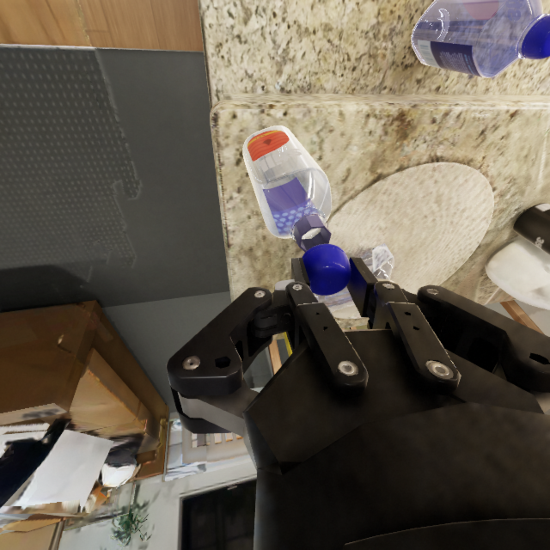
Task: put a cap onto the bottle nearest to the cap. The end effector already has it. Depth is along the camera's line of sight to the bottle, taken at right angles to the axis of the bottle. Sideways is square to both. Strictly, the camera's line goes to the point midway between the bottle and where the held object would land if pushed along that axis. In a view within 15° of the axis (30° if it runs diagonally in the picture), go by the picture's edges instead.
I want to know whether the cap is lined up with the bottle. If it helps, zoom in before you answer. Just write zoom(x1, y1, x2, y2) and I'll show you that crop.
zoom(270, 190, 370, 290)
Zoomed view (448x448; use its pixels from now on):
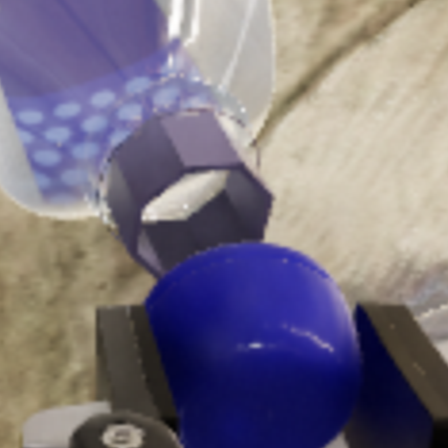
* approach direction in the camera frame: [-0.21, -0.69, 0.69]
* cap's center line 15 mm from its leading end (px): (252, 389)
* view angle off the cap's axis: 43°
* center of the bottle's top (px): (201, 226)

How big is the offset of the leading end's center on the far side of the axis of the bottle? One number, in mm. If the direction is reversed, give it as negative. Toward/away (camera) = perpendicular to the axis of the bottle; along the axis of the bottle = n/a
-5.8

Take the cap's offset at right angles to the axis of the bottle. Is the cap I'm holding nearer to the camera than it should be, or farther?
It's nearer than it should be.
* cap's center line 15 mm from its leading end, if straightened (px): (272, 387)
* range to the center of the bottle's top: 20.3 cm
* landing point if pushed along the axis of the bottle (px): (180, 208)
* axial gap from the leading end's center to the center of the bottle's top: 28.2 mm
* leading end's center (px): (237, 318)

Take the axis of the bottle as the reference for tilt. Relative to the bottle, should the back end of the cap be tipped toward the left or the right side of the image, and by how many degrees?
Toward the right side, 10 degrees
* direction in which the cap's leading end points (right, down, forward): [-0.01, -0.71, 0.71]
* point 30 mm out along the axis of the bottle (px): (262, 343)

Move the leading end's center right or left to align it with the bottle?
right
